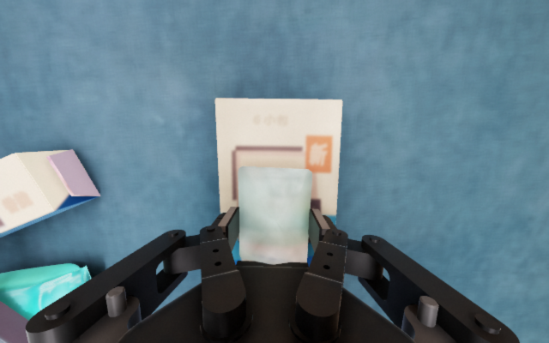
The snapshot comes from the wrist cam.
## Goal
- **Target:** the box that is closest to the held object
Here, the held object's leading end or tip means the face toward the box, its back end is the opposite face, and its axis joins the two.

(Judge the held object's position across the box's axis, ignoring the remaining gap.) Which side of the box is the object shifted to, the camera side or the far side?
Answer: The camera side, 12.7 mm.
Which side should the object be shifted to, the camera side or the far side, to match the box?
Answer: The far side, 12.7 mm.
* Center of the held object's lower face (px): (273,219)
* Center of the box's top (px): (278,232)
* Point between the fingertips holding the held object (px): (274,221)
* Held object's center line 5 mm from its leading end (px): (273,222)
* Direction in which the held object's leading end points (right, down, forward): [0.00, -0.16, 0.99]
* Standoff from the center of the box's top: 0.0037 m
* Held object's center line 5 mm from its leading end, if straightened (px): (273,222)
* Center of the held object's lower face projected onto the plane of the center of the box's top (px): (273,217)
